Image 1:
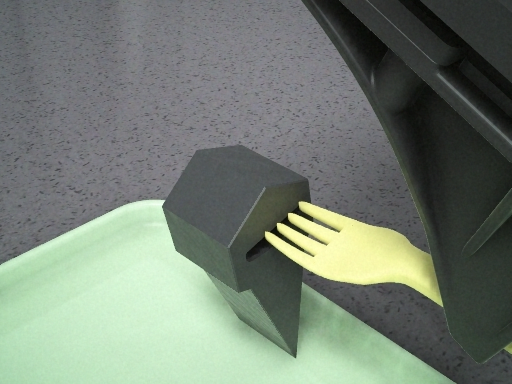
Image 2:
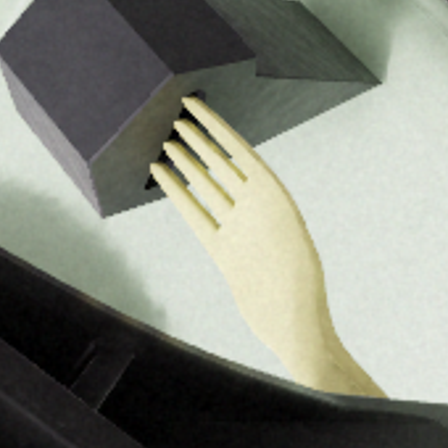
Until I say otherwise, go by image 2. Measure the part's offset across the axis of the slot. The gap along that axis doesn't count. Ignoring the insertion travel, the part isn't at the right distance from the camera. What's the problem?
It's too close to the camera.
